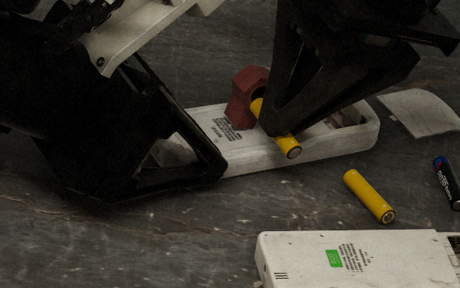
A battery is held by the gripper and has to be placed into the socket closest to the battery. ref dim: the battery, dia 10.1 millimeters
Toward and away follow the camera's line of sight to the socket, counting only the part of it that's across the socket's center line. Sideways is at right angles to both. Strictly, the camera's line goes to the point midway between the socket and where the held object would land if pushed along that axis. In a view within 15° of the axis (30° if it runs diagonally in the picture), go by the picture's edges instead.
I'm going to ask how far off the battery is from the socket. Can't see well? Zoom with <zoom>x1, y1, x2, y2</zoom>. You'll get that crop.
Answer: <zoom>210, 60, 310, 160</zoom>
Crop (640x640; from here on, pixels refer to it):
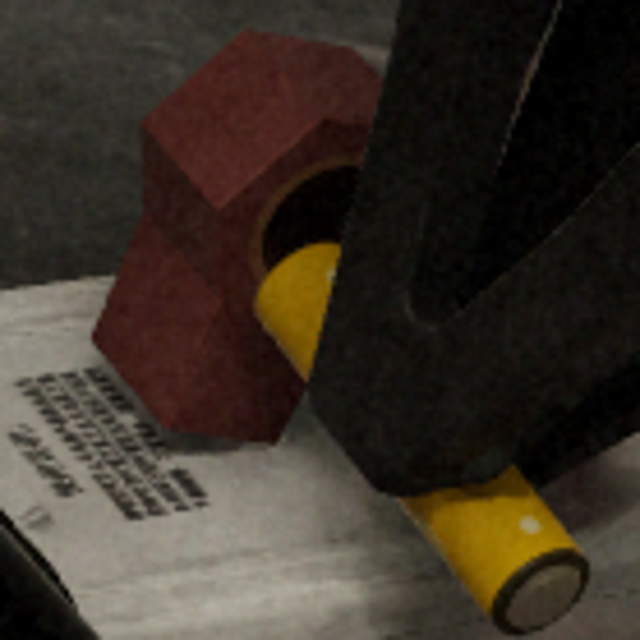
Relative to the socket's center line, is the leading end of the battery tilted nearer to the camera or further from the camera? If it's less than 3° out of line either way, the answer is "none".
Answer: nearer
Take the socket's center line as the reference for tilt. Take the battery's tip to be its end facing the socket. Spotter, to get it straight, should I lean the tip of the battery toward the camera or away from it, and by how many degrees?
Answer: Away from the camera, 11°
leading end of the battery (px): [294, 274]
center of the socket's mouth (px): [327, 228]
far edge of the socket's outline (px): [361, 267]
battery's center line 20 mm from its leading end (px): [409, 422]
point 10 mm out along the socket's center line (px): [380, 288]
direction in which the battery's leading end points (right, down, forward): [-0.50, -0.67, 0.55]
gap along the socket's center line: 3.1 mm
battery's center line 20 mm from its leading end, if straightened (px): [400, 395]
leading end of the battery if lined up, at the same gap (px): [343, 247]
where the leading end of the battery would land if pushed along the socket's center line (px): [278, 255]
